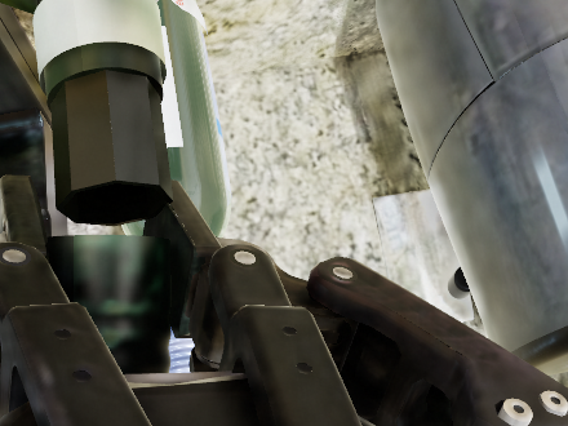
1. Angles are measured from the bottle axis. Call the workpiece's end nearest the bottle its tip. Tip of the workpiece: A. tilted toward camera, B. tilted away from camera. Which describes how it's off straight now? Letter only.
A
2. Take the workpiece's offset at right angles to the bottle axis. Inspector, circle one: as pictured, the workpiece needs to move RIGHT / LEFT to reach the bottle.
Right
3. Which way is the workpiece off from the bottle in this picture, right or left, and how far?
Left, 3.6 mm
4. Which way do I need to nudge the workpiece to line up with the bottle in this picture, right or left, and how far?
Right, 3.6 mm
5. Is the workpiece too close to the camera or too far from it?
Too far
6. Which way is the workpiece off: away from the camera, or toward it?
away
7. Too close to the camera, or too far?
Too far.
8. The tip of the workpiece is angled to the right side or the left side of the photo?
It is angled to the right side.
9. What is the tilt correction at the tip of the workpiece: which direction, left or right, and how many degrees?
Left, 4°
